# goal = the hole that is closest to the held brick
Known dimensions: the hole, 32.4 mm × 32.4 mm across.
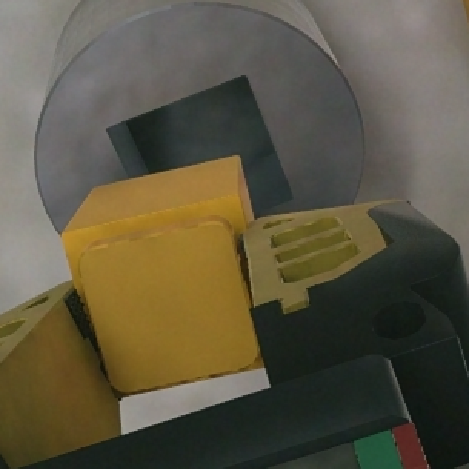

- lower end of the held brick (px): (183, 242)
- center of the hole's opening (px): (202, 164)
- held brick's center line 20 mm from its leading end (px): (177, 269)
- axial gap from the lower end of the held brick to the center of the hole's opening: 13.1 mm
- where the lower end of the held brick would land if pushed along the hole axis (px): (180, 213)
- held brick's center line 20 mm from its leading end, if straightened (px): (187, 293)

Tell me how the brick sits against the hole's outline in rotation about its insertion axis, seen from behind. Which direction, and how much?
Clockwise, 8 degrees

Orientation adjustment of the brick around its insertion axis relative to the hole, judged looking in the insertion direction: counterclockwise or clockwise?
counterclockwise

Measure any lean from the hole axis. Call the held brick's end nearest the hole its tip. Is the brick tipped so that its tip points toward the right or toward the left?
Its tip points toward the right.

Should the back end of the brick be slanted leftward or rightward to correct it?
It should be slanted rightward.

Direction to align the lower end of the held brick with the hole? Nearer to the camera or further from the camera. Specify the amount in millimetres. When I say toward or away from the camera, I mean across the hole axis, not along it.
nearer, 11.5 mm

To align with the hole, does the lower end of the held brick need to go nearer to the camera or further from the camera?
nearer

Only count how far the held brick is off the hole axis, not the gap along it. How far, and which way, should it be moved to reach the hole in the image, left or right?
6.0 mm right

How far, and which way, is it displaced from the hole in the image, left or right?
6.0 mm left

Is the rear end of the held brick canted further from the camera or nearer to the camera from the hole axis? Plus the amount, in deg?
nearer, 15 degrees

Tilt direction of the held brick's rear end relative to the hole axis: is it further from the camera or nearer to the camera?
nearer

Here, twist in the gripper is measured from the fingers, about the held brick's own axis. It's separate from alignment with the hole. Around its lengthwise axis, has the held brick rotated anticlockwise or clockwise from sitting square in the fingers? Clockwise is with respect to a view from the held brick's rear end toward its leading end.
clockwise
